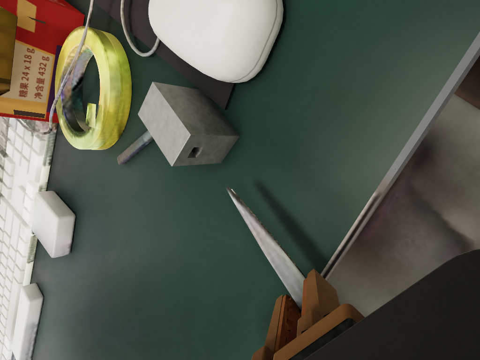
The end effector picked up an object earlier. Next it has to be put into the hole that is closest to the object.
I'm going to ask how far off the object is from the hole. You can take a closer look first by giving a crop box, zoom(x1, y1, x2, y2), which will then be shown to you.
zoom(170, 120, 290, 240)
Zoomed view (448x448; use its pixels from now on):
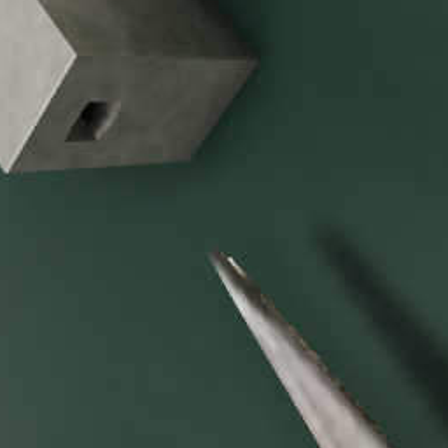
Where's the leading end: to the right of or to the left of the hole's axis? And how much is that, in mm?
3.6 mm right
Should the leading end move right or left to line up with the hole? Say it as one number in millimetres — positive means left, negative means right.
3.6
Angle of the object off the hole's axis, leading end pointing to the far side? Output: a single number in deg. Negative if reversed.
0.7
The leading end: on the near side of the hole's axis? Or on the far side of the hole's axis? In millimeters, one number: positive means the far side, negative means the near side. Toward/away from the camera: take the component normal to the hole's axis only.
-2.2
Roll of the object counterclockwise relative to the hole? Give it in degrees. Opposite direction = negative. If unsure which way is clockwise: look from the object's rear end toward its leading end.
-28.4
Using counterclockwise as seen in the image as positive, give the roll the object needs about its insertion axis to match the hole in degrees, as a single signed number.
28.4
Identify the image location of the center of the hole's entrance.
(94, 121)
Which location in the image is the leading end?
(220, 255)
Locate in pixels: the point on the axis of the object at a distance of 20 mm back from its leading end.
(298, 365)
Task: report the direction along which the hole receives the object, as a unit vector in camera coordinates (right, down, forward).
[-0.55, -0.74, 0.39]
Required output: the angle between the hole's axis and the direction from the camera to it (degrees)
58.3
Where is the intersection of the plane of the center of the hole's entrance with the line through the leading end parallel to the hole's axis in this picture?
(109, 102)
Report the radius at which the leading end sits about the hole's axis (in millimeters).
4.2
